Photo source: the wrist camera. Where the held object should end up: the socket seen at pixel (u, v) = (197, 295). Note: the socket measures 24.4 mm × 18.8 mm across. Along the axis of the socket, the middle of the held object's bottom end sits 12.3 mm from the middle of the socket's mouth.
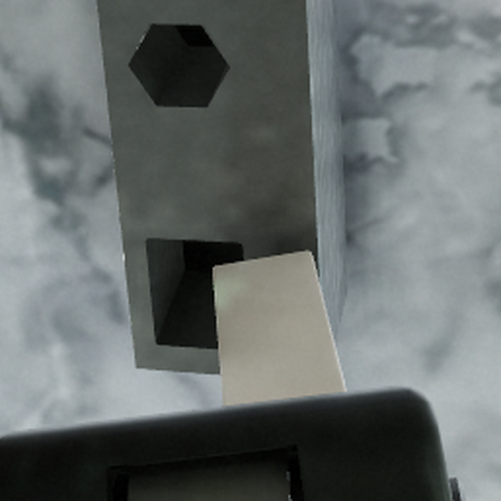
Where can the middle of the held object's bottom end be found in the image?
(272, 317)
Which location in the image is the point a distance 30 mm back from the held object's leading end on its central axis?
(283, 389)
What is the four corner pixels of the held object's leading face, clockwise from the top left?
(211, 264), (311, 248), (331, 370), (234, 385)
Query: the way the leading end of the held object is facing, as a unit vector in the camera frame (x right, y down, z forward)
[0.04, -0.21, 0.98]
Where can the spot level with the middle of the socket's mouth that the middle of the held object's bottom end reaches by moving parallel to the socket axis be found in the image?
(282, 280)
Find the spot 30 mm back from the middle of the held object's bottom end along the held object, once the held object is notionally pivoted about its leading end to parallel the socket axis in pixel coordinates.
(242, 421)
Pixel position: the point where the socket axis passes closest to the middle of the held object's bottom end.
(184, 332)
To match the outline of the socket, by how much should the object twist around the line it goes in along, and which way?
Clockwise, 7.0°.
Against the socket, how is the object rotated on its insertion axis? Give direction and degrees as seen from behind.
Anticlockwise 7.0°
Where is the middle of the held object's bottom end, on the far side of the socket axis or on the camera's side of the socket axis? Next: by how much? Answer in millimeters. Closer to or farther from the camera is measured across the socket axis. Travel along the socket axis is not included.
Camera's side, 9.6 mm
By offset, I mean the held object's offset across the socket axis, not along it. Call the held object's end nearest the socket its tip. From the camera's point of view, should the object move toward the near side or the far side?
Toward the far side.
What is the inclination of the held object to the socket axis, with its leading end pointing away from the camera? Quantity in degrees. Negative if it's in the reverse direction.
15.3
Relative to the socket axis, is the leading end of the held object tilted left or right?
Left
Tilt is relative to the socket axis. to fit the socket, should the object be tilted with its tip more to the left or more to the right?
right
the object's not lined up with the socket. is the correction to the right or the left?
to the left
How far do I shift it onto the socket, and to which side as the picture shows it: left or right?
14.3 mm to the left
